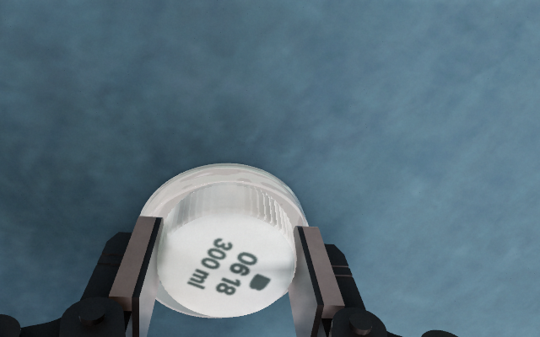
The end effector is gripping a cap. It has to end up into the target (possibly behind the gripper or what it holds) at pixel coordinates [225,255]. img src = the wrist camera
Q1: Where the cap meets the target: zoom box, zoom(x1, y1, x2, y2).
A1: zoom(0, 17, 320, 337)
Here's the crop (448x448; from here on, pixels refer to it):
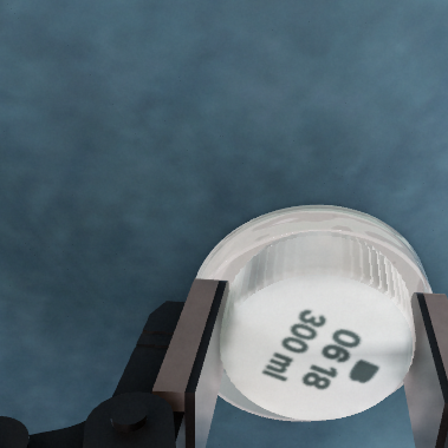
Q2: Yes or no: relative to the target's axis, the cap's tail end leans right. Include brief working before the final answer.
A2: Leading end at [319, 302]
10 mm back along its center line: [319, 331]
If it were straight, that would be at [323, 331]
The difference has a component of 4.0 px left
At about 4.68 px/mm, that's 4.0 / 4.68 = 0.9 mm
Its tail end leans asin(0.9 / 10) = 5° that way, so its leading end points right
=> No
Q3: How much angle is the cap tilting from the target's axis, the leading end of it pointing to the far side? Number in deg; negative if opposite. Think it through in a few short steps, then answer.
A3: Leading end at [319, 302]
10 mm back along its center line: [319, 331]
If it were straight, that would be at [323, 331]
The difference has a component of 1.0 px to the near side
At about 3.54 px/mm, that's 1.0 / 3.54 = 0.3 mm
Its tail end leans asin(0.3 / 10) = 2° that way, so its leading end points to the far side
=> 2
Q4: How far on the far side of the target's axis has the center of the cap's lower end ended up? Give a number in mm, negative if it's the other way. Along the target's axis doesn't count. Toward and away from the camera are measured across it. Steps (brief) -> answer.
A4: Leading end at [319, 302], target at [315, 334]
Gap along the axis ≈ 2.4 mm
Pushed straight in, it lands at [318, 296]
Its miss has a component of 37.4 px to the near side
Scale that way ≈ 3.27 px/mm
Offset = 37.4 / 3.27 = 11.4 mm
=> -11.4
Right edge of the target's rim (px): [433, 318]
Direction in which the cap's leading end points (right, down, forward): [-0.07, -0.49, 0.87]
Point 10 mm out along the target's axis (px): [318, 363]
